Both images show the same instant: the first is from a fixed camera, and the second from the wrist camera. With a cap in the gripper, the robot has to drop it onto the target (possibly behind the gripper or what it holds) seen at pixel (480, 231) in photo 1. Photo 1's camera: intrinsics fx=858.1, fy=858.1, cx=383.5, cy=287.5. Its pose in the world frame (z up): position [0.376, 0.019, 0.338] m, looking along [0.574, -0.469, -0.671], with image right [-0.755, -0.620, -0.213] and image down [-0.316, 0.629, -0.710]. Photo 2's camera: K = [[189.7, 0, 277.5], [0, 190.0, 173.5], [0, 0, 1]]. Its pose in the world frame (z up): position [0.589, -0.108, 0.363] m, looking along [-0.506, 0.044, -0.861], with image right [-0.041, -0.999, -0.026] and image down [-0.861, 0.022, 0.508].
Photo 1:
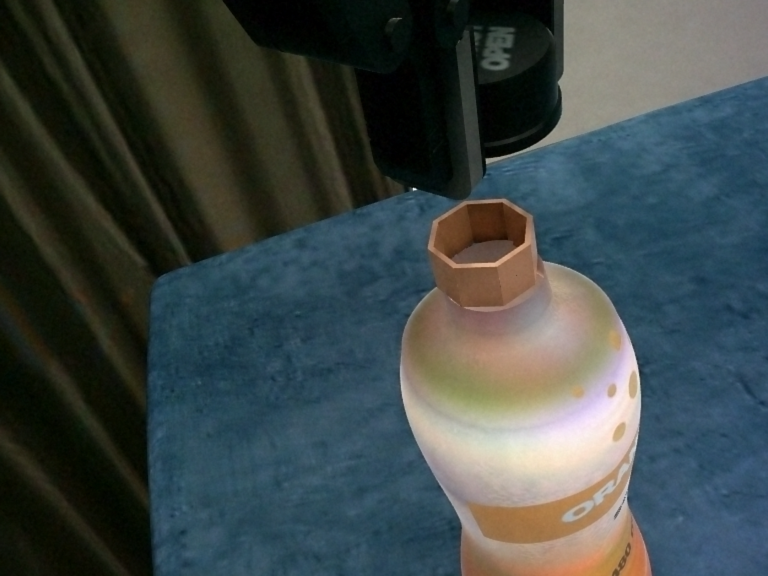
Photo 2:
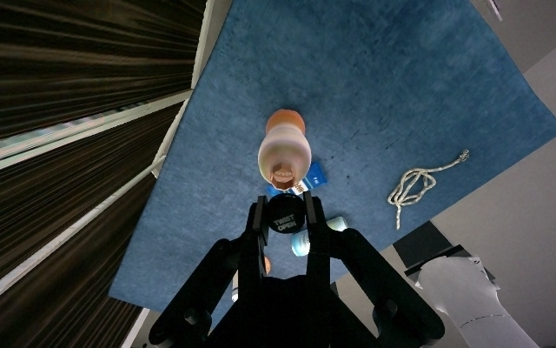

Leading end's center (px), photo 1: (486, 112)
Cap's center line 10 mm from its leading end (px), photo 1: (482, 73)
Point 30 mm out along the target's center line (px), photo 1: (461, 132)
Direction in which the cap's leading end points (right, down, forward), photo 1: [0.16, 0.69, 0.71]
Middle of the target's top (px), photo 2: (283, 180)
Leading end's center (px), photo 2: (286, 207)
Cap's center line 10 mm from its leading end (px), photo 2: (286, 215)
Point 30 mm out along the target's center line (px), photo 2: (283, 198)
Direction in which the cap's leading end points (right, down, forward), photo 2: [0.03, -0.56, 0.82]
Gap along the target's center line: 35.1 mm
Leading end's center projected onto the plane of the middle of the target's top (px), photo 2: (285, 184)
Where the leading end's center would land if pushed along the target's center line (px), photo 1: (505, 232)
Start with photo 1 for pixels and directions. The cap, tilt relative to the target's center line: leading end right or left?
Left
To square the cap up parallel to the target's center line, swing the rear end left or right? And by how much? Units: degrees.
3 degrees left
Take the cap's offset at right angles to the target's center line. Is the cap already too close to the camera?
Yes
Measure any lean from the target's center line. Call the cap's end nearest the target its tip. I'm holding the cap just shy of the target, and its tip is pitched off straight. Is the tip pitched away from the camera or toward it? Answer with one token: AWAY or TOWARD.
AWAY
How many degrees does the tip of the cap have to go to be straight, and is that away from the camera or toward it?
3°, toward the camera
